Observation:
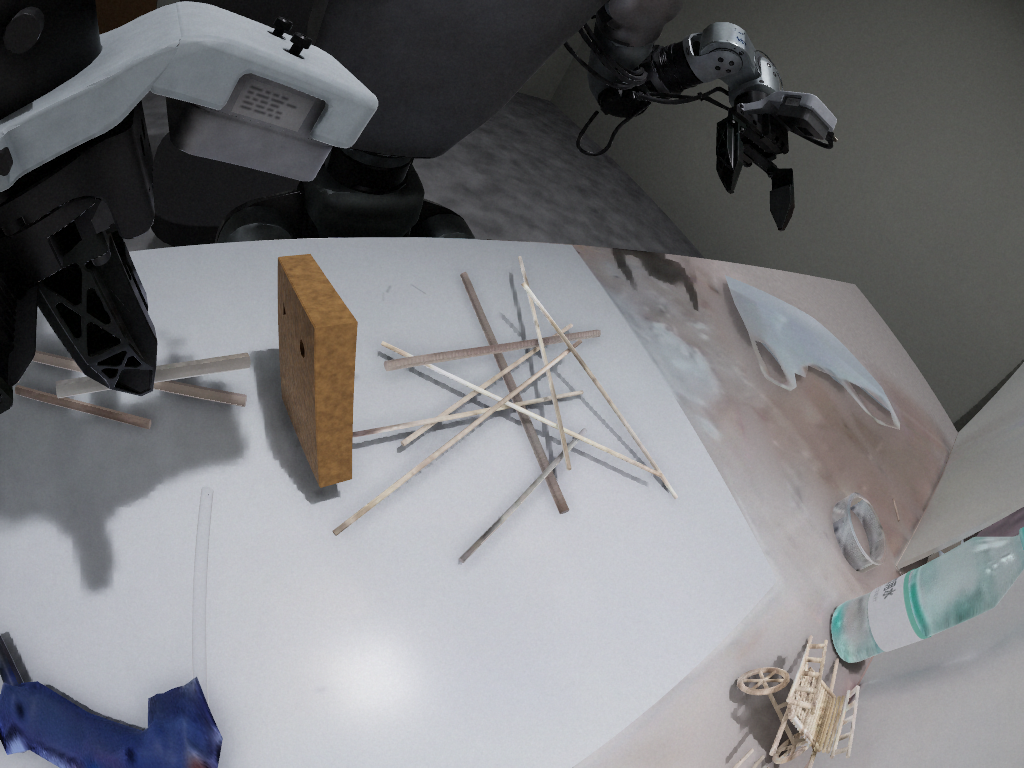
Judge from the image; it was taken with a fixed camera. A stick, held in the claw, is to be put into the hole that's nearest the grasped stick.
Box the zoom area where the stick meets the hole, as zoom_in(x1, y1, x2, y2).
zoom_in(180, 280, 340, 440)
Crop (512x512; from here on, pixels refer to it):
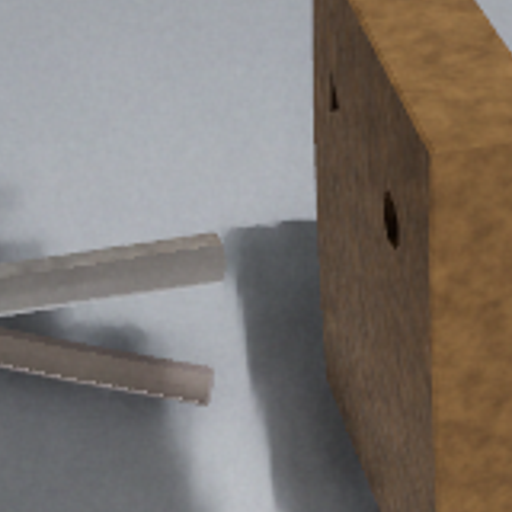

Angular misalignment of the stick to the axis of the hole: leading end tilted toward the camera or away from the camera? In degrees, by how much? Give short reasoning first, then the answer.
If it were straight, the stick would be seen about 85° from end-on
It's seen about 72° from end-on
Its rear end leans 85 - 72 = 13° toward the camera, so its leading end points away from the camera
Answer: away, 13 degrees

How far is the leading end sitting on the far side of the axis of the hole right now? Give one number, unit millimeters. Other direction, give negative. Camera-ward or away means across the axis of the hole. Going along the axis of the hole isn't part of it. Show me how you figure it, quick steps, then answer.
Leading end at x=217, y=259, hole at x=391, y=221
Gap along the axis ≈ 23.9 mm
Pushed straight in, it lands at x=390, y=229
Its miss has a component of 1.7 px away from the camera
Scale that way ≈ 1.52 px/mm
Offset = 1.7 / 1.52 = 1.1 mm
Answer: +1.1

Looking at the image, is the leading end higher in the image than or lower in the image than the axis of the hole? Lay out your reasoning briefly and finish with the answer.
Leading end at x=217, y=259, hole at x=391, y=221
Gap along the axis ≈ 23.9 mm
Pushed straight in, it lands at x=390, y=229
Its miss has a component of 8.6 px down in the image
Scale that way ≈ 7.57 px/mm
Offset = 8.6 / 7.57 = 1.1 mm
Answer: lower

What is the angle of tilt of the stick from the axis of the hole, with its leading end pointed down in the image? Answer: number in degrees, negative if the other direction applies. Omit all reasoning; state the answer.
+3

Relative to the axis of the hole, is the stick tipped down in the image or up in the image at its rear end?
up
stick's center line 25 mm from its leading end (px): x=35, y=284
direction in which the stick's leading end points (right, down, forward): [0.65, -0.14, 0.75]
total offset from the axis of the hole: 1.6 mm
